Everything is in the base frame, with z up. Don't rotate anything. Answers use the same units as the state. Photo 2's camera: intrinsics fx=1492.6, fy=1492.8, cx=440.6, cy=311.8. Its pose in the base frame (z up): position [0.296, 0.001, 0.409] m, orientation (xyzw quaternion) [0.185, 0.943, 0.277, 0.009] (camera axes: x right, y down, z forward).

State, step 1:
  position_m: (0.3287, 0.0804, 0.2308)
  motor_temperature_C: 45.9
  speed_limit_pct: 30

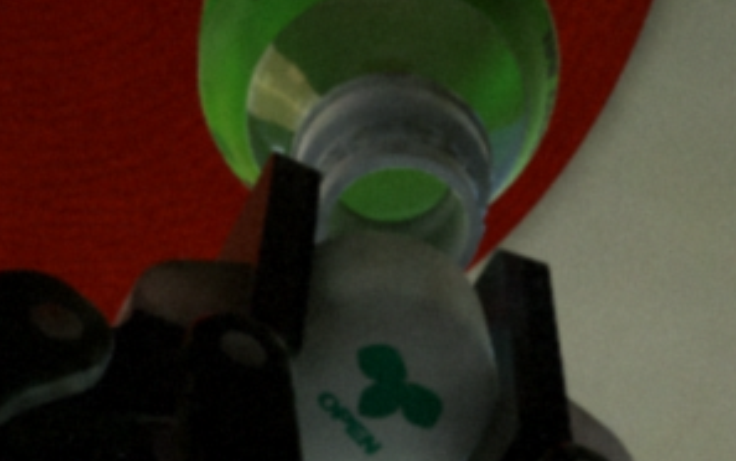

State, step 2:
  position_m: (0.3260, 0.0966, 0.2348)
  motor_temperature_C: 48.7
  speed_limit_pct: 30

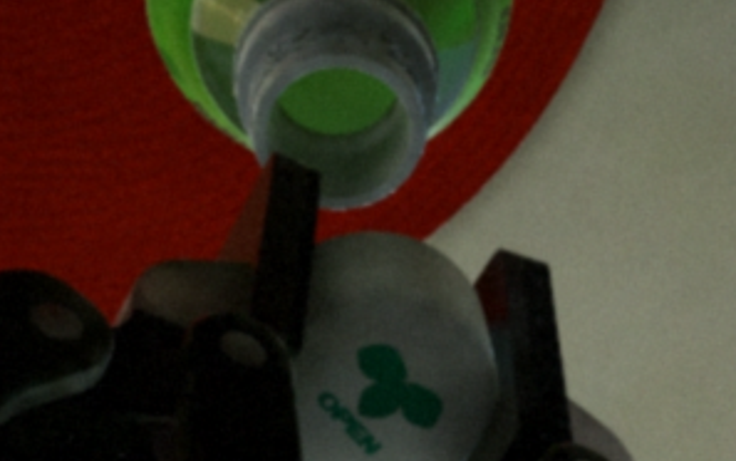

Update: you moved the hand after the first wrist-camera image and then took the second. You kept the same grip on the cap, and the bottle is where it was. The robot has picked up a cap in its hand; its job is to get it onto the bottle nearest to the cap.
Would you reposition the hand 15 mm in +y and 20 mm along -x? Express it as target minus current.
(-0.0200, 0.0150, 0.0000)
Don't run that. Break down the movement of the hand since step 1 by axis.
(-0.0027, 0.0162, 0.0040)
